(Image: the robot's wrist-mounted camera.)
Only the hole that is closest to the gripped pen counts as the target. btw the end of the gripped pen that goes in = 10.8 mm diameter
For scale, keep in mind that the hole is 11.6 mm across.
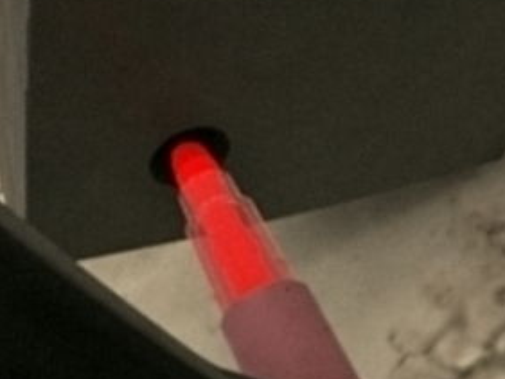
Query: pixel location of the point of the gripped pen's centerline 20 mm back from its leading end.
(244, 267)
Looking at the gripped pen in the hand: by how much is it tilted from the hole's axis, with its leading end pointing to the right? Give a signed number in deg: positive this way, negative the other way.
0.2
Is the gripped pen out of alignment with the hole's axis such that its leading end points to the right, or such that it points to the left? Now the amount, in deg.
right, 0.2°
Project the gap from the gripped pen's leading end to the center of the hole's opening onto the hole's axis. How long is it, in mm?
2.8 mm
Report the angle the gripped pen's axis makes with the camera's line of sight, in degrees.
51.4°
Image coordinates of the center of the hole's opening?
(189, 157)
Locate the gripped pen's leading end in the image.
(184, 145)
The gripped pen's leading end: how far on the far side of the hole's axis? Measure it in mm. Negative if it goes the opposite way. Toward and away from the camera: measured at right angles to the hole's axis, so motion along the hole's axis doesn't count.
-6.3
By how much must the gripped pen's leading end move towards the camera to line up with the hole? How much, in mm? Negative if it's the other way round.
-6.3
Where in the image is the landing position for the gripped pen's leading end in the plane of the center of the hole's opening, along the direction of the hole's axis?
(177, 130)
